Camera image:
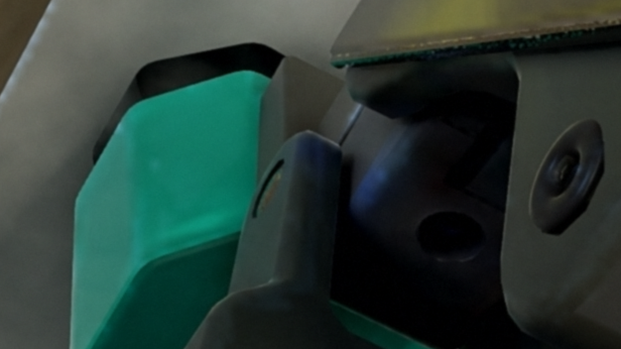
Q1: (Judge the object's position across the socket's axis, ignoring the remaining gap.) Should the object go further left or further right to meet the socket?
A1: right
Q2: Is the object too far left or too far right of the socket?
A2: left
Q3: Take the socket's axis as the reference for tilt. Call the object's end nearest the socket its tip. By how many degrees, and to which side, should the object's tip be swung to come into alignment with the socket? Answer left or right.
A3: 15 degrees, right
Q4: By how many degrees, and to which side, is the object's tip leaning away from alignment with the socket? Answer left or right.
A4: 15 degrees, left
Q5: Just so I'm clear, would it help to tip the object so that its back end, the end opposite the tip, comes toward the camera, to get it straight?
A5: No
